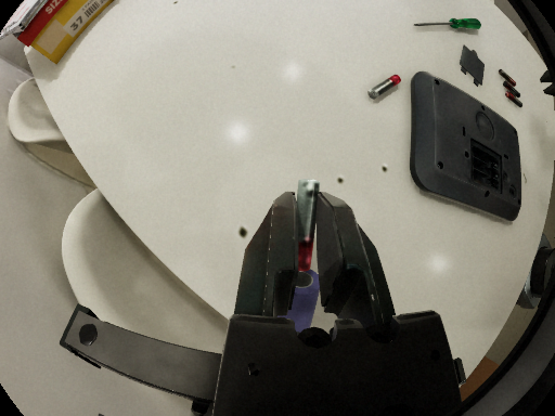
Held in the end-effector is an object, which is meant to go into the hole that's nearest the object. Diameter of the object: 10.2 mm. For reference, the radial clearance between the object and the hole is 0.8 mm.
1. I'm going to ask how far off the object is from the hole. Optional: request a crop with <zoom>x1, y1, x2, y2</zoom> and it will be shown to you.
<zoom>220, 200, 330, 310</zoom>
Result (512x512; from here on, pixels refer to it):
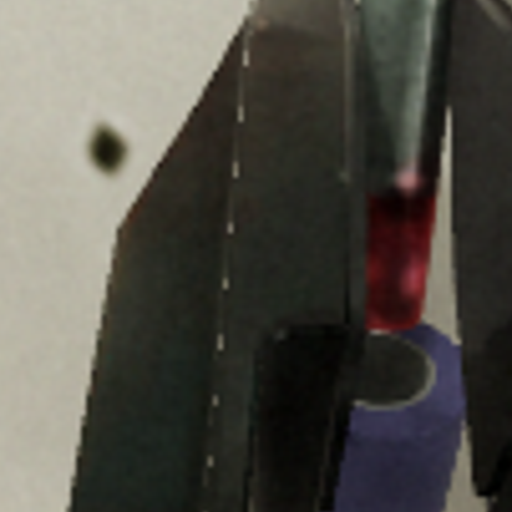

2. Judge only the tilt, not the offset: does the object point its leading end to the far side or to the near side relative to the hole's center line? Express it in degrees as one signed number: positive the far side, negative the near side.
-17
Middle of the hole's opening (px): [375, 368]
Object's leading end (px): [372, 327]
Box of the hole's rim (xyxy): [320, 334, 429, 404]
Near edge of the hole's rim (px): [369, 403]
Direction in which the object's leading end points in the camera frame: [-0.09, 0.99, 0.08]
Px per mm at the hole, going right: 9.2
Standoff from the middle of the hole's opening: 5.6 mm
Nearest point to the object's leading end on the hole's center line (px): [381, 328]
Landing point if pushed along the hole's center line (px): [366, 368]
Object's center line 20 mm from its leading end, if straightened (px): [396, 164]
